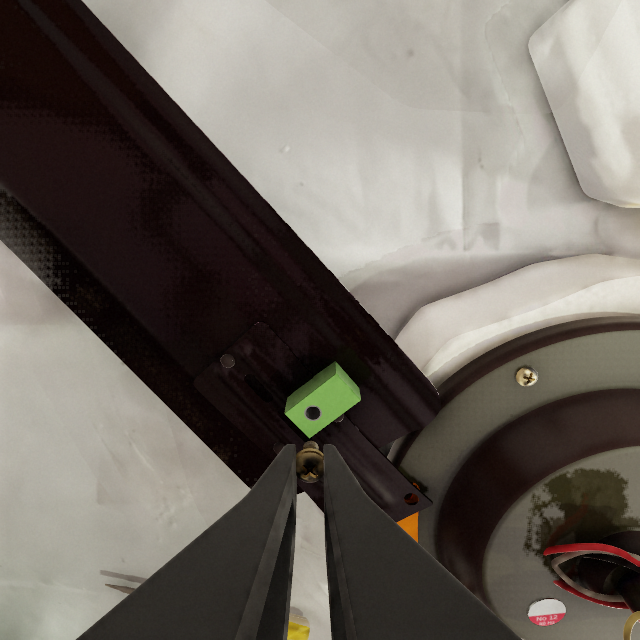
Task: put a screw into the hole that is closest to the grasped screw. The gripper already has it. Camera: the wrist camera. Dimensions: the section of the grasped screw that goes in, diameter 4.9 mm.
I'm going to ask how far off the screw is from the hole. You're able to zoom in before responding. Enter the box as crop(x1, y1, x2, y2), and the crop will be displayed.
crop(260, 360, 400, 500)
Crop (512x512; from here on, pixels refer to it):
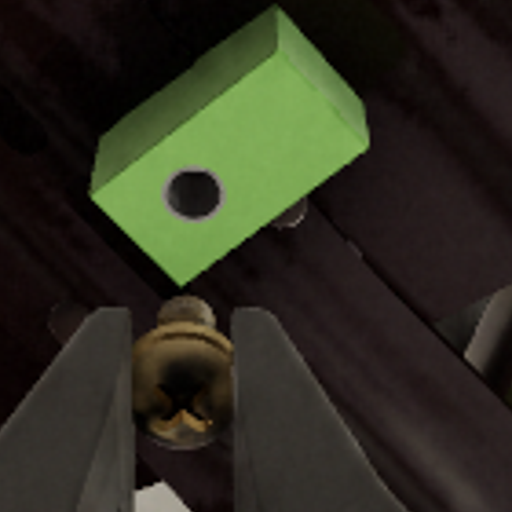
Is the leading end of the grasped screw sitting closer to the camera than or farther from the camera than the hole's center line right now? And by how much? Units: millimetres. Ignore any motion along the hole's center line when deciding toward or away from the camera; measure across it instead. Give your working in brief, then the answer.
Leading end at [186, 317], hole at [193, 194]
Gap along the axis ≈ 23.0 mm
Pushed straight in, it lands at [194, 180]
Its miss has a component of 14.2 px closer to the camera
Scale that way ≈ 8.51 px/mm
Offset = 14.2 / 8.51 = 1.7 mm
=> 1.7 mm closer
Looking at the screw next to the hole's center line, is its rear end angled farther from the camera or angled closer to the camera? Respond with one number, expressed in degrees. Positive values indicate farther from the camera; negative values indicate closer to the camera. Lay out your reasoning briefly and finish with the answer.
If it were straight, the screw would be seen about 36° from end-on
It's seen about 31° from end-on
Its rear end leans 36 - 31 = 5° closer to the camera, so its leading end points farther from the camera
=> -5
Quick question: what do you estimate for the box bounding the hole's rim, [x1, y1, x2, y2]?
[166, 170, 221, 218]
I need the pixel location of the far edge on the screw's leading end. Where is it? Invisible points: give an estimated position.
[184, 343]
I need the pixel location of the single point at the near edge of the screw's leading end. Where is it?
[187, 292]
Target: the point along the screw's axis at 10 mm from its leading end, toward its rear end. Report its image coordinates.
[183, 385]
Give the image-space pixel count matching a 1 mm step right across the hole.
9.6
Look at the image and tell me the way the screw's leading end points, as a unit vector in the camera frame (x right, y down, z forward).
[0.00, -0.23, 0.97]
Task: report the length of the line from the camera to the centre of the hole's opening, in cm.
15.0 cm
